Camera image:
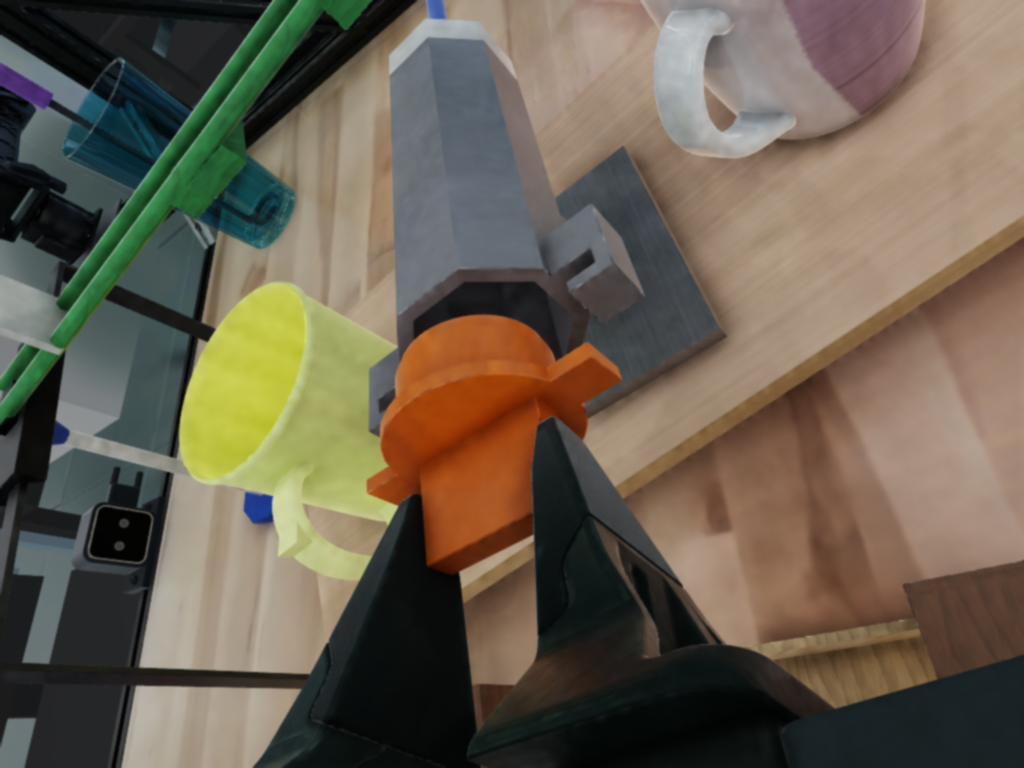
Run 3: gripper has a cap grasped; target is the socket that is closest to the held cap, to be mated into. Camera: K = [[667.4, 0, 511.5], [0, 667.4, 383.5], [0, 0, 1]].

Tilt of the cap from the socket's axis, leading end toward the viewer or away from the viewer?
Toward
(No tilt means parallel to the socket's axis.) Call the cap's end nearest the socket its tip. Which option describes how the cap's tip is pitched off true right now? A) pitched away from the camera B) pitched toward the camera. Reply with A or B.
B
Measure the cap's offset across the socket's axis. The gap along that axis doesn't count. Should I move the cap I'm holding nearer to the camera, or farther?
I should move it farther.
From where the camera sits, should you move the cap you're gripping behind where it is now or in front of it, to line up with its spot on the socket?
Behind
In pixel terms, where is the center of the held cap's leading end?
(474, 366)
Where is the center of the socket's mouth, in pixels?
(493, 343)
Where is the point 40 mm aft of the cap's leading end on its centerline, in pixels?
(497, 513)
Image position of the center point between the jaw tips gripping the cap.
(493, 473)
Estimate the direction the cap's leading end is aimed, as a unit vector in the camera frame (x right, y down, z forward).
[-0.15, -0.77, 0.62]
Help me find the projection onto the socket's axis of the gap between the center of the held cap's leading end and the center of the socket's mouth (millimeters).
9.7 mm
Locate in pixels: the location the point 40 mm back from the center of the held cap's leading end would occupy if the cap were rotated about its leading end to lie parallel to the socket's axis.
(493, 508)
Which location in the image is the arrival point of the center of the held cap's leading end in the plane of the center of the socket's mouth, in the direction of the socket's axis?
(471, 338)
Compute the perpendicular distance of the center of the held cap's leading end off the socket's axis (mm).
6.1 mm
